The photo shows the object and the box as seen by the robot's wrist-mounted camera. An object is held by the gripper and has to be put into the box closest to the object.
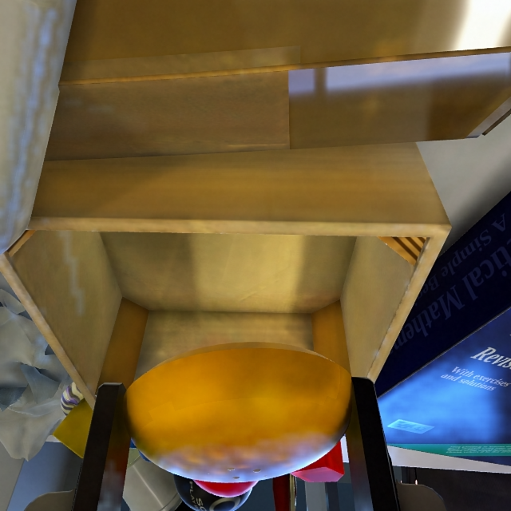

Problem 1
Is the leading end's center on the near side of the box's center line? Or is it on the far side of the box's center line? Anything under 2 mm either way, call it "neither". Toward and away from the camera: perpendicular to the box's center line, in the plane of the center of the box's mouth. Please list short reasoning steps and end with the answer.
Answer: Leading end at (240, 391), box at (219, 347)
Gap along the axis ≈ 24.4 mm
Pushed straight in, it lands at (243, 326)
Its miss has a component of 22.2 px to the near side
Scale that way ≈ 1.43 px/mm
Offset = 22.2 / 1.43 = 15.5 mm
Answer: near side
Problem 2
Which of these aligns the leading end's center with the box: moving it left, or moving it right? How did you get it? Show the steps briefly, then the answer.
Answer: Leading end at (240, 391), box at (219, 347)
Gap along the axis ≈ 24.4 mm
Pushed straight in, it lands at (243, 326)
Its miss has a component of 22.2 px right
Scale that way ≈ 2.71 px/mm
Offset = 22.2 / 2.71 = 8.2 mm
Answer: left
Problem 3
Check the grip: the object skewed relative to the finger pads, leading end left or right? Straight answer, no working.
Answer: left
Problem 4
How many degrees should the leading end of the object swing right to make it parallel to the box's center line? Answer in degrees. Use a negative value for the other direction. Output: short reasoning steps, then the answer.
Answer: Leading end at (240, 391)
20 mm back along its center line: (243, 458)
If it were straight, that would be at (237, 458)
The difference has a component of 6.5 px right
At about 3.48 px/mm, that's 6.5 / 3.48 = 1.9 mm
Its rear end leans asin(1.9 / 20) = 5° that way, so its leading end points left
Answer: 5
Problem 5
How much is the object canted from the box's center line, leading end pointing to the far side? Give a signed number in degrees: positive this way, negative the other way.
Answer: -1
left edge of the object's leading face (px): (133, 395)
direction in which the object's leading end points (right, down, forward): [-0.08, -0.76, 0.65]
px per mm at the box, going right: 2.6
